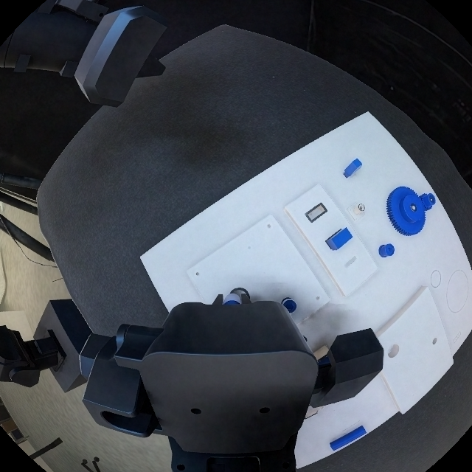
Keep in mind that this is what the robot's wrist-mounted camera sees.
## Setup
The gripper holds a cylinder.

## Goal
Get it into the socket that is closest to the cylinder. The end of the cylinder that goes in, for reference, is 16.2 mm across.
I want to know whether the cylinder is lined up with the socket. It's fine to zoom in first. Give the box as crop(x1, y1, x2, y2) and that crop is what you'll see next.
crop(190, 250, 290, 350)
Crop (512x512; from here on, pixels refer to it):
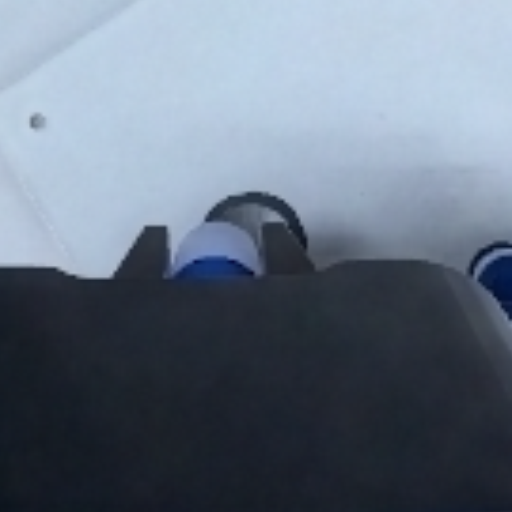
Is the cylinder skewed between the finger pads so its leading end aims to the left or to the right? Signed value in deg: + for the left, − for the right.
-1
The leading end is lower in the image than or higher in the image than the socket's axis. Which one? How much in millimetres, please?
lower, 2.5 mm
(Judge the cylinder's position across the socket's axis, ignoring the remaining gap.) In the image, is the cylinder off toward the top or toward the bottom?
Bottom
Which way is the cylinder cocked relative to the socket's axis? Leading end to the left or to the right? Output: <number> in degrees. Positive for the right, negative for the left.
-8
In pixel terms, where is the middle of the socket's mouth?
(251, 246)
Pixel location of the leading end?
(217, 261)
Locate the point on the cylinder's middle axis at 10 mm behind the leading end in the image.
(216, 269)
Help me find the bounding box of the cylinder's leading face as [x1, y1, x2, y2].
[175, 221, 258, 301]
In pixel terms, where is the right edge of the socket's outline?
(294, 247)
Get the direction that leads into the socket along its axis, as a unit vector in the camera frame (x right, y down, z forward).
[0.14, 0.17, 0.98]
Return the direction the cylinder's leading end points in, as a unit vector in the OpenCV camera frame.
[-0.01, 0.17, 0.99]
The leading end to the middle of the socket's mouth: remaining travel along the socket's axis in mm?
Hard to tell from nearly end-on: roughly 0 to 21 mm. A look from the side would settle it.
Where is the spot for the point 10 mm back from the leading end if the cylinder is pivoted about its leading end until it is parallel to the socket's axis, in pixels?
(208, 268)
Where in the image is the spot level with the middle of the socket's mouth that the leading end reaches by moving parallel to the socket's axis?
(220, 258)
